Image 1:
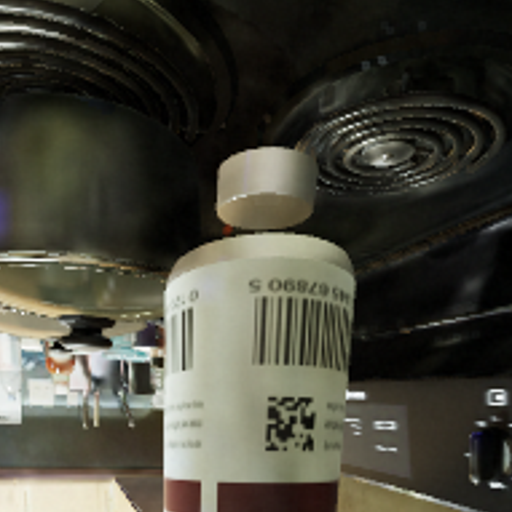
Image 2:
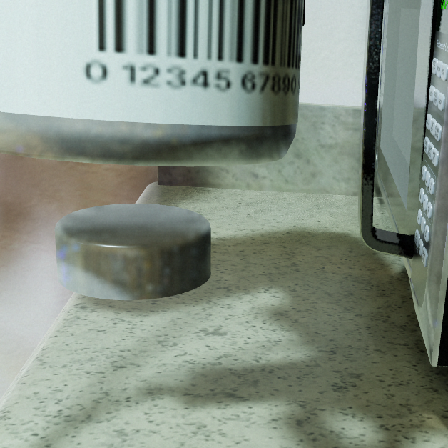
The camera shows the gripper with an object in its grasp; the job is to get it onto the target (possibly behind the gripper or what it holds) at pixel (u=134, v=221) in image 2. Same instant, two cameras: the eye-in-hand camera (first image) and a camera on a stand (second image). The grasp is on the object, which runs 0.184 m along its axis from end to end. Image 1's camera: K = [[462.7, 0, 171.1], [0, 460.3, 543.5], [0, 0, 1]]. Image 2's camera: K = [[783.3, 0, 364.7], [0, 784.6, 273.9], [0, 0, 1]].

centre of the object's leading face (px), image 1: (258, 271)
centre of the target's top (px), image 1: (263, 214)
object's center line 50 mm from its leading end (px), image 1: (250, 448)
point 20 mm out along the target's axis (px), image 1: (257, 295)
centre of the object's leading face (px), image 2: (134, 148)
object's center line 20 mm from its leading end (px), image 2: (135, 21)
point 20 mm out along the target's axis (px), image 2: (132, 104)
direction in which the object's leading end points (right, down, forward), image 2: [-0.07, 0.97, 0.24]
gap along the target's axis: 13.2 mm
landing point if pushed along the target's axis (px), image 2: (136, 225)
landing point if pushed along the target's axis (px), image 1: (262, 218)
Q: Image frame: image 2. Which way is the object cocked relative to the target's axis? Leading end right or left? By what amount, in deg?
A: left, 1°
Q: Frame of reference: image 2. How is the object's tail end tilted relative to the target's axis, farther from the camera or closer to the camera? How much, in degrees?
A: farther, 6°
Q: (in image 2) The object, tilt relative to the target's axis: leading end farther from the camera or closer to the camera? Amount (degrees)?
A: closer, 6°
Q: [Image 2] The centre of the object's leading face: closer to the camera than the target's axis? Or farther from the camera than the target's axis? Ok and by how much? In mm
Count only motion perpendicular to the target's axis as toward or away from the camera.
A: closer, 2.6 mm
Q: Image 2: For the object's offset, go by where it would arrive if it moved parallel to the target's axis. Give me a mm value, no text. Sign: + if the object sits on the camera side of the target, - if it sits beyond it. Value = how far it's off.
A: 2.6
